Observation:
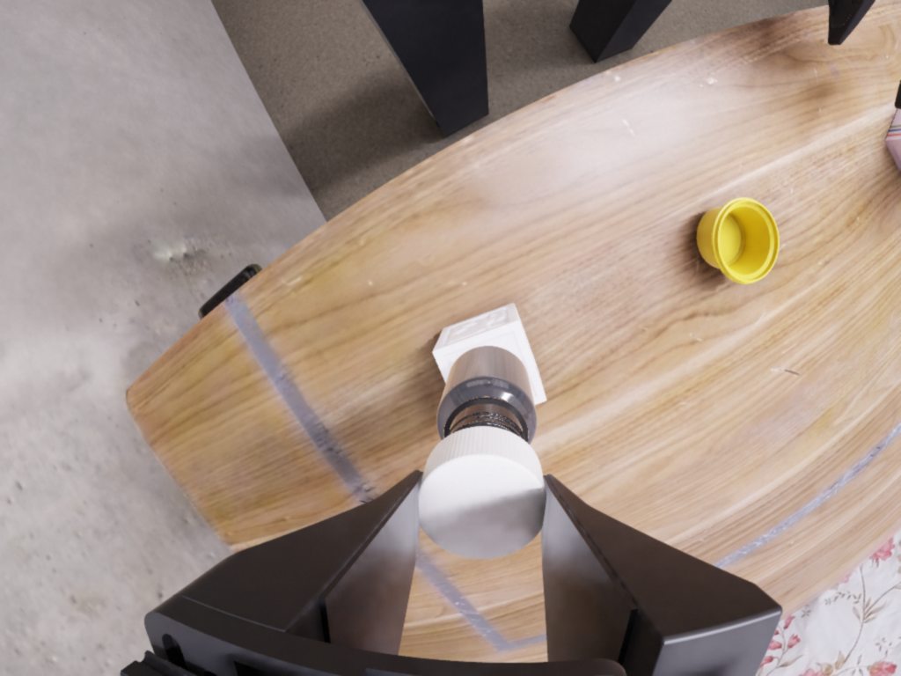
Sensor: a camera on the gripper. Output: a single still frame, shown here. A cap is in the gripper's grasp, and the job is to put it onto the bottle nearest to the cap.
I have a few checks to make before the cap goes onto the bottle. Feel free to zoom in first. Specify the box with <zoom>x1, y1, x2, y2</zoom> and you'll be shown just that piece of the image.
<zoom>320, 300, 600, 580</zoom>
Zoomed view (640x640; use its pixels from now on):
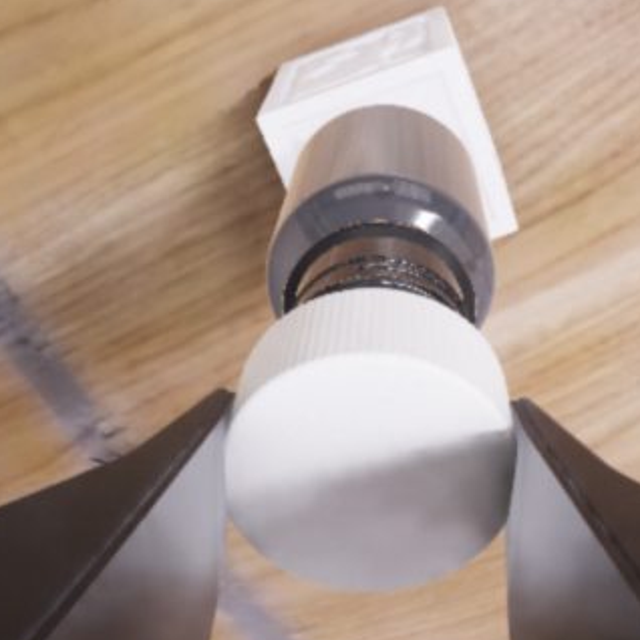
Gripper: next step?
Tilt the cap's tail end 4.4° to the far side, pivoting on its leading end. Shift the cap 12 mm to the far side. Then push it straight on.
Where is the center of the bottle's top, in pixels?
(376, 362)
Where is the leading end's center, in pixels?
(372, 408)
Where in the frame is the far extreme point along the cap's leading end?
(366, 511)
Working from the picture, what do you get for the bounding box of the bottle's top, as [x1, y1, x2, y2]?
[280, 278, 472, 437]
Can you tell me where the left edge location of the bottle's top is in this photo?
(279, 357)
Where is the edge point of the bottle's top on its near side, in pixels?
(380, 277)
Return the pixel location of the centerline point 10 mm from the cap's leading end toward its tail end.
(370, 448)
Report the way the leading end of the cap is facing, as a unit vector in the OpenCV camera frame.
[0.10, -0.20, 0.97]
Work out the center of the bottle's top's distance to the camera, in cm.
16.0 cm
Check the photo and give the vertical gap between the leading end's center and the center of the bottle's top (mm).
29
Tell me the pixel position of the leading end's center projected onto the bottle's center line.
(370, 471)
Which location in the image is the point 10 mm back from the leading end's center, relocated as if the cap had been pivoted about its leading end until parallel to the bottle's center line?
(369, 452)
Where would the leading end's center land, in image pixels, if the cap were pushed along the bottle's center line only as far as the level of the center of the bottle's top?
(377, 304)
